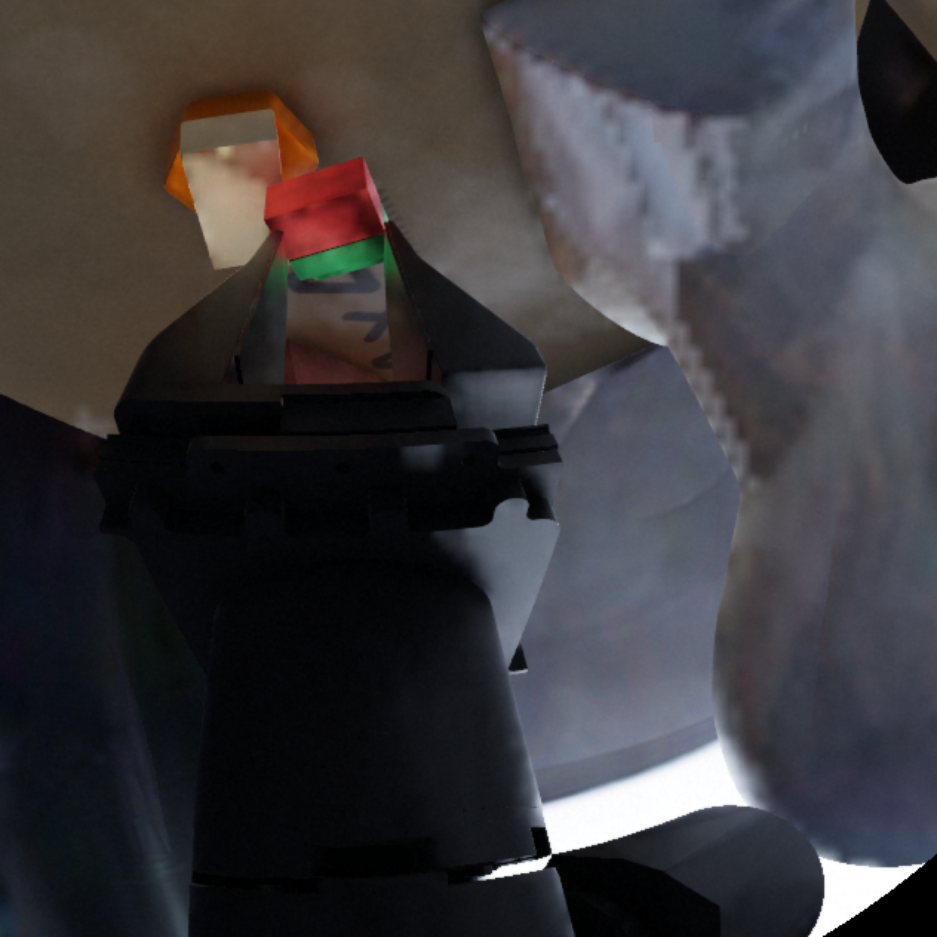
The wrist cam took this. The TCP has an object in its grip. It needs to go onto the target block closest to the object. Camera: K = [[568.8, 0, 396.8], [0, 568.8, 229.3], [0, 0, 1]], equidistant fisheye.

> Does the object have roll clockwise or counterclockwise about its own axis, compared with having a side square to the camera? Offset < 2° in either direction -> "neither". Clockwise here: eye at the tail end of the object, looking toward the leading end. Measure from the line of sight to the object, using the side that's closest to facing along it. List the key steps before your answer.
Across its leading end, its midline runs from (283, 218) to (376, 189)
Square to the camera, that would run from (279, 206) to (378, 201)
So it's rolled about 18° counterclockwise
Answer: counterclockwise
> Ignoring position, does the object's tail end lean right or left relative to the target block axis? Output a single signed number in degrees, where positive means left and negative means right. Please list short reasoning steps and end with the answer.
Leading end at (329, 204)
10 mm back along its center line: (330, 224)
If it were straight, that would be at (334, 228)
The difference has a component of 4.4 px left
At about 3.28 px/mm, that's 4.4 / 3.28 = 1.3 mm
Its tail end leans asin(1.3 / 10) = 7° that way, so its leading end points right
Answer: 7
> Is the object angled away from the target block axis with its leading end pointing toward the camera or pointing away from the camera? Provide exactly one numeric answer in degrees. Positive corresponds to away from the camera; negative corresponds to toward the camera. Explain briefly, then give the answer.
Leading end at (329, 204)
10 mm back along its center line: (330, 224)
If it were straight, that would be at (334, 228)
The difference has a component of 3.4 px toward the camera
At about 2.07 px/mm, that's 3.4 / 2.07 = 1.6 mm
Its tail end leans asin(1.6 / 10) = 9° that way, so its leading end points away from the camera
Answer: 9
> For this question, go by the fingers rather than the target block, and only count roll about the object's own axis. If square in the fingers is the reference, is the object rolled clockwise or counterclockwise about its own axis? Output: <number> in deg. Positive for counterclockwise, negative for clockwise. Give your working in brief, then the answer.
Across its leading end, its midline runs from (283, 218) to (376, 189)
Square in the fingers, that would run from (279, 206) to (378, 201)
So it's rolled about 18° counterclockwise
Answer: 18
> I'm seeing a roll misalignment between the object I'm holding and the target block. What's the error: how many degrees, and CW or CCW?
18° CCW
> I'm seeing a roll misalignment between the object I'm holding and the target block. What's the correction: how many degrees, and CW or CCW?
18° CW
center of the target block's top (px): (241, 212)
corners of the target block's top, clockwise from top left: (178, 153), (278, 138), (292, 258), (213, 271)
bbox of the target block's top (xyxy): [178, 138, 292, 271]
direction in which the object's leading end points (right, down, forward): [-0.12, -0.67, 0.74]
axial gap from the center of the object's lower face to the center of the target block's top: 4.6 mm
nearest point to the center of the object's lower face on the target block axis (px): (242, 223)
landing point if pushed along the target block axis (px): (326, 193)
